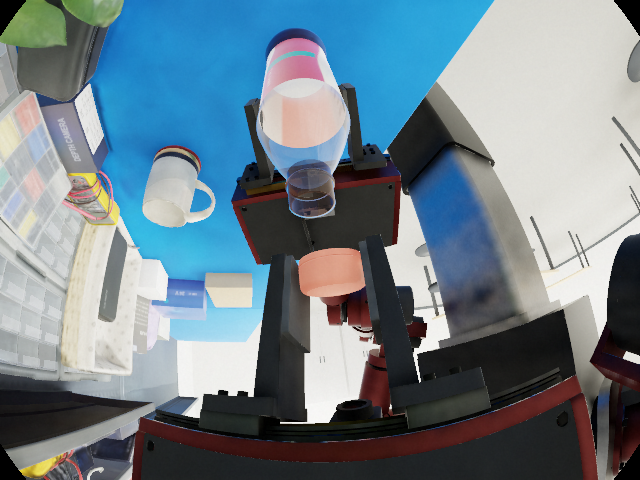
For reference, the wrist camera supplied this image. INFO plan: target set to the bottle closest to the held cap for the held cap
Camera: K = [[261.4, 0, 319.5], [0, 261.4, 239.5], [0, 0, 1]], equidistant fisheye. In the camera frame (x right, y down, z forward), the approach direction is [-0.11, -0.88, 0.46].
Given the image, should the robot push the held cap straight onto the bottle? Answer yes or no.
No. Tilt the held cap's tail end 4° towards the camera, pivoting on its leading end. Shift the held cap 5.2 mm left and 4.5 mm away from the camera. Then push it straight on.

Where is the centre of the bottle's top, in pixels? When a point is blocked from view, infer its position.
(312, 205)

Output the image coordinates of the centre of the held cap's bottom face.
(330, 259)

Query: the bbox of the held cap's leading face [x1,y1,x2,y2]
[298, 246, 361, 269]

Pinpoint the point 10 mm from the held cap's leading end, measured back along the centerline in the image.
(333, 280)

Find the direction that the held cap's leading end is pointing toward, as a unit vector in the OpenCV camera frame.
[-0.11, -0.91, 0.40]

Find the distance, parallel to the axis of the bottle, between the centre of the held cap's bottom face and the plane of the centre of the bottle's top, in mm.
34.5 mm

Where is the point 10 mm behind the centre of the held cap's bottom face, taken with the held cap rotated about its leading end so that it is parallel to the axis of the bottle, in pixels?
(333, 279)

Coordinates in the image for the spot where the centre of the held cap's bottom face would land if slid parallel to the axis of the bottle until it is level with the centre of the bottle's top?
(321, 199)
